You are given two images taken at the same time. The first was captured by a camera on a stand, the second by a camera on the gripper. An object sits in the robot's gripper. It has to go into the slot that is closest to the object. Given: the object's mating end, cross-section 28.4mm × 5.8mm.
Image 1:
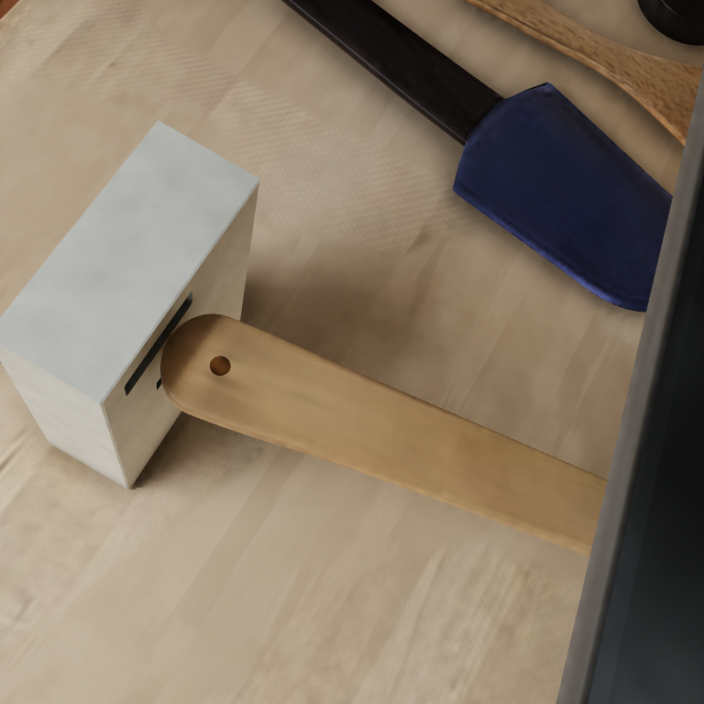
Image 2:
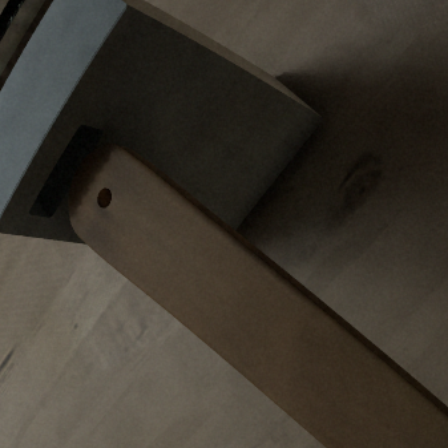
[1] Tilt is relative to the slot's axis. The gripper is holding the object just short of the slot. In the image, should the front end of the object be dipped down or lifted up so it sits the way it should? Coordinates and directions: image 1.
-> up
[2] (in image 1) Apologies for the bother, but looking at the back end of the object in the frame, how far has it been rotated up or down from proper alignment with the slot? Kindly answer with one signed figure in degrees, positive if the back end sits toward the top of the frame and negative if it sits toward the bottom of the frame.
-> +9°
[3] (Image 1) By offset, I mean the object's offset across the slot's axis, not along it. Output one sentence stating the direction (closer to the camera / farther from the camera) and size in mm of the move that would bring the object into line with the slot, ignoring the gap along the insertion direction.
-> Move it 5.4 mm closer to the camera.
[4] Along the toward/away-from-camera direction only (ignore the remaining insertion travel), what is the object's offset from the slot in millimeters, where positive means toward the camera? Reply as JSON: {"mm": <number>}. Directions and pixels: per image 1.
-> {"mm": -5.4}
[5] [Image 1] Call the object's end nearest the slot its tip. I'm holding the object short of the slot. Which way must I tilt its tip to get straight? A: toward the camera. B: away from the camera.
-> B
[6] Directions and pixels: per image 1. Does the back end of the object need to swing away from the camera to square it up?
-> No
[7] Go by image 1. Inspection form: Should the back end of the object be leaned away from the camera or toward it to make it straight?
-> The back end should be leaned 5° toward the camera.
